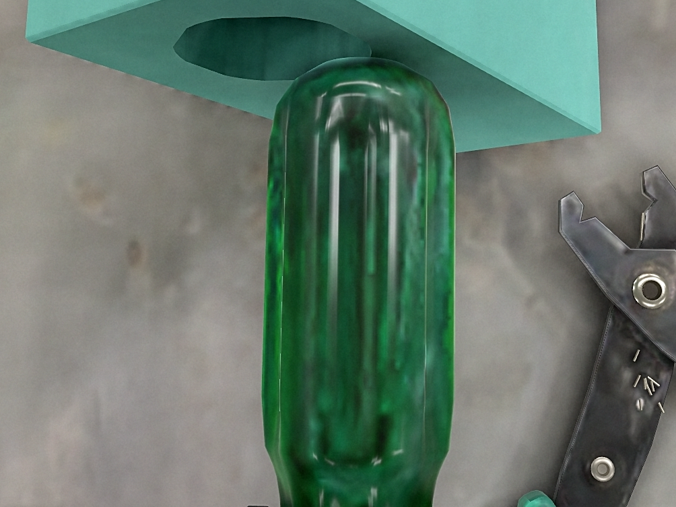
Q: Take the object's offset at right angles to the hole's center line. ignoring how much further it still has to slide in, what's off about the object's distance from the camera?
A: it's too far
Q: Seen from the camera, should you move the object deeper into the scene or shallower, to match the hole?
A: Shallower
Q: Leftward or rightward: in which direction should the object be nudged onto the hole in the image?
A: Leftward
